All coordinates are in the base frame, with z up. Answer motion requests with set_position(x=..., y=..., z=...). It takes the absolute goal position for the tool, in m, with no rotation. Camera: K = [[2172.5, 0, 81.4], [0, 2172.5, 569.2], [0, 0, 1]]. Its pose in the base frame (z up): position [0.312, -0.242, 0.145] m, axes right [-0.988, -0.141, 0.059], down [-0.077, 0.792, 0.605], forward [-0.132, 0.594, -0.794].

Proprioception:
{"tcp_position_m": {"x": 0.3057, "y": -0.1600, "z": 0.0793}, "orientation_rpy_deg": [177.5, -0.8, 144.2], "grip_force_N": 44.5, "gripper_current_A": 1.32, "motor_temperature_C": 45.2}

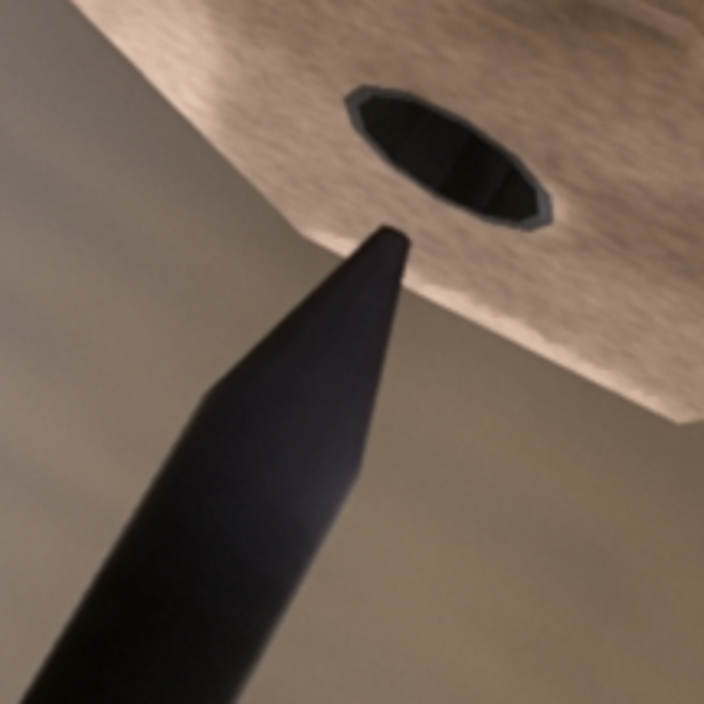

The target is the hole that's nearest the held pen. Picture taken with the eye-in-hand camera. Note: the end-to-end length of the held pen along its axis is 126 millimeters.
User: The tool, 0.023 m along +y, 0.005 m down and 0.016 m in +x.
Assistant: set_position(x=0.3217, y=-0.1370, z=0.0743)
